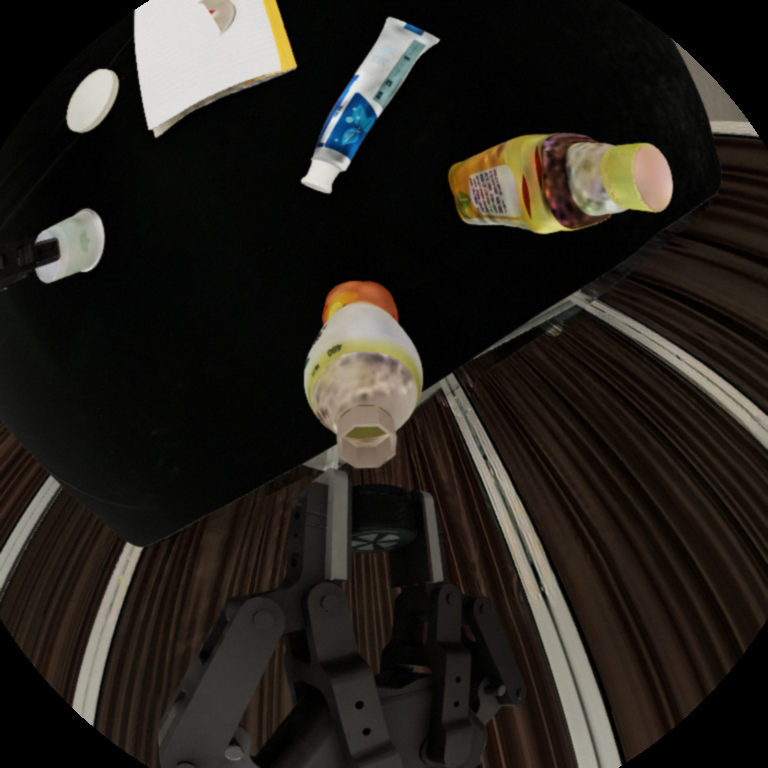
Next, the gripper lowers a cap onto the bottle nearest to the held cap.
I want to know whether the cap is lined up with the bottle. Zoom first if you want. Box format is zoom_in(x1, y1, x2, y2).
zoom_in(280, 390, 470, 580)
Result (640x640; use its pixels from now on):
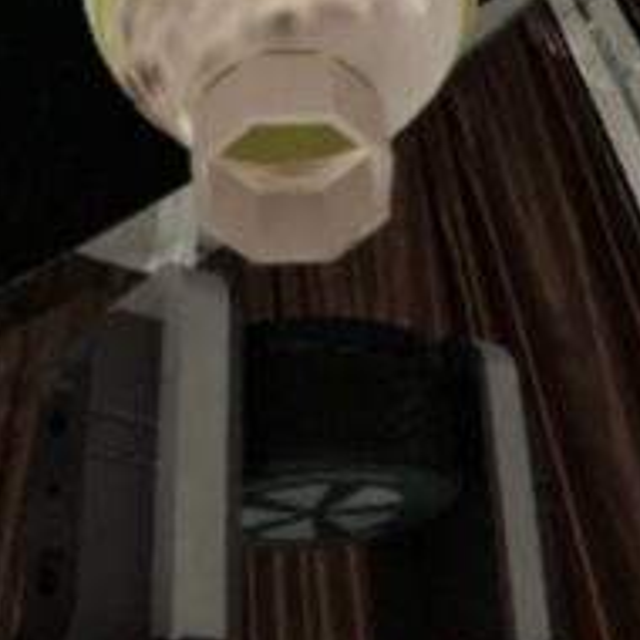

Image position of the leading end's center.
[300, 381]

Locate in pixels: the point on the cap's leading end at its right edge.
[439, 366]

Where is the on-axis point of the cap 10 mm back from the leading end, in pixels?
[309, 461]

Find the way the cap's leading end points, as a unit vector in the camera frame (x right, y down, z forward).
[-0.12, -0.68, 0.73]

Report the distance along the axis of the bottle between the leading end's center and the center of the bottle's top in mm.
20.9 mm

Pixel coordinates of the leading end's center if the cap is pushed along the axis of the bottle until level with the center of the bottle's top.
[292, 253]

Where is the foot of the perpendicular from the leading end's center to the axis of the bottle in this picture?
[300, 322]

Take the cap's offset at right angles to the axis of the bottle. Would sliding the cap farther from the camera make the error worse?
Yes

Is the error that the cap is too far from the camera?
Yes

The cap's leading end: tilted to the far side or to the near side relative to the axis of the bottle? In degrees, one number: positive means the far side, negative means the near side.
-13

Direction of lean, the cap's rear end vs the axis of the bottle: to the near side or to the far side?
Far side

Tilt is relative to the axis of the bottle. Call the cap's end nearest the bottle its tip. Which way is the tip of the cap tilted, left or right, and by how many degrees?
Left, 2 degrees

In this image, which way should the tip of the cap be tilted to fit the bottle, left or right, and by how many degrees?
Right, 2 degrees

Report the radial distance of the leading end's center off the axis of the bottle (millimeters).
10.3
